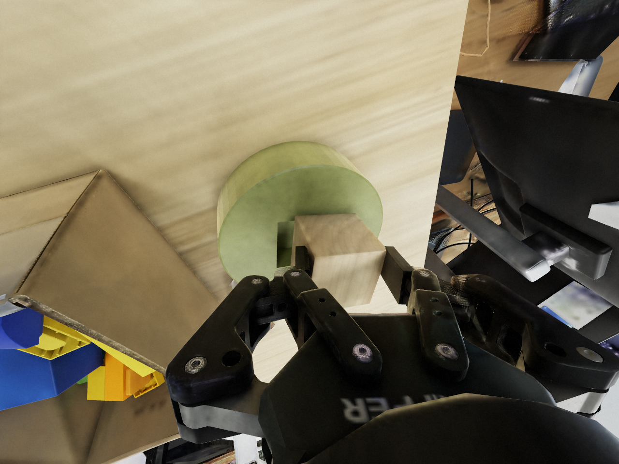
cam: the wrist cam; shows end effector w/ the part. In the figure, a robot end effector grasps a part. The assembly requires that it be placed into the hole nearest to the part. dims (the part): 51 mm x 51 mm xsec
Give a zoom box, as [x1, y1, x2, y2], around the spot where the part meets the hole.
[240, 170, 400, 330]
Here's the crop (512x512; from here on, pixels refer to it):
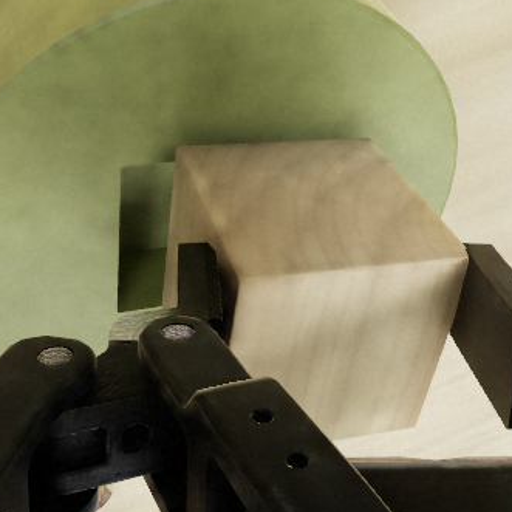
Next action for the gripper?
Swing the part's rear end 6 degrees further from the camera, pivoting on its leading end. Twist it 2 degrees anticlockwise, as seen from its rear end. Shift the part 12.5 mm to the left and 1.4 mm further from the camera. Then push it straight in.
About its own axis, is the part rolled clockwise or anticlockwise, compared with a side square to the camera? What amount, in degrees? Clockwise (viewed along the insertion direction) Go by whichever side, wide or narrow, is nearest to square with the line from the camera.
clockwise, 31 degrees
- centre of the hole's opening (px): (214, 233)
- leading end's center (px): (262, 225)
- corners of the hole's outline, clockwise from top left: (120, 166), (320, 147), (288, 287), (117, 313)
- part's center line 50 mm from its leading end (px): (337, 360)
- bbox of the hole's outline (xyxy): [117, 147, 320, 313]
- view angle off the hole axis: 46 degrees
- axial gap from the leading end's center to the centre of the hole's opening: 5.9 mm
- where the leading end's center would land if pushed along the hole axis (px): (255, 211)
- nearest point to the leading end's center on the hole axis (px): (220, 248)
